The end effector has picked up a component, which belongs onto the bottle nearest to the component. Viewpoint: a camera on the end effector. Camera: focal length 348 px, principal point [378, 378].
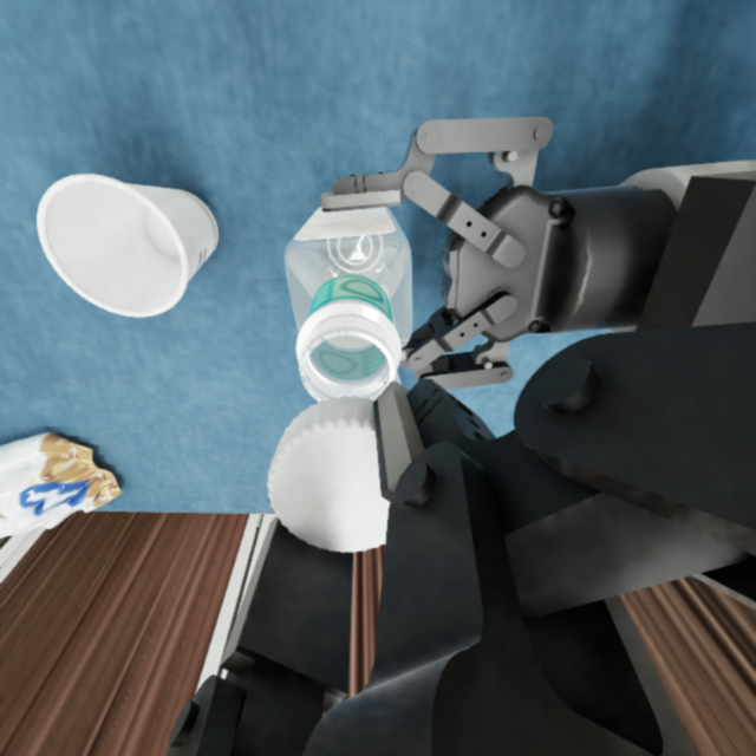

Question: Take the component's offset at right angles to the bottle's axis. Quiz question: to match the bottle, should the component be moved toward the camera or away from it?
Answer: Toward it

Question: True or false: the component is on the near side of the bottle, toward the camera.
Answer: False

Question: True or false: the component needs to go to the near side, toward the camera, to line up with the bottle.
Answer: True

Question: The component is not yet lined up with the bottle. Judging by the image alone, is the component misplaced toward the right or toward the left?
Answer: Toward the right

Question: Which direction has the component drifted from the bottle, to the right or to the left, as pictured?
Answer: It has drifted to the right.

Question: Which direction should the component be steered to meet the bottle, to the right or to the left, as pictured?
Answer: It should be steered to the left.

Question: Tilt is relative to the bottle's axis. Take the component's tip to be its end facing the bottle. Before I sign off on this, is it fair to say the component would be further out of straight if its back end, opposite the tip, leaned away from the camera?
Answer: No

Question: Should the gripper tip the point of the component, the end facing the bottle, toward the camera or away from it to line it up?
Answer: Toward the camera

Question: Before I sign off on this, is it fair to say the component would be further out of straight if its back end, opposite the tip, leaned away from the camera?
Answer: No
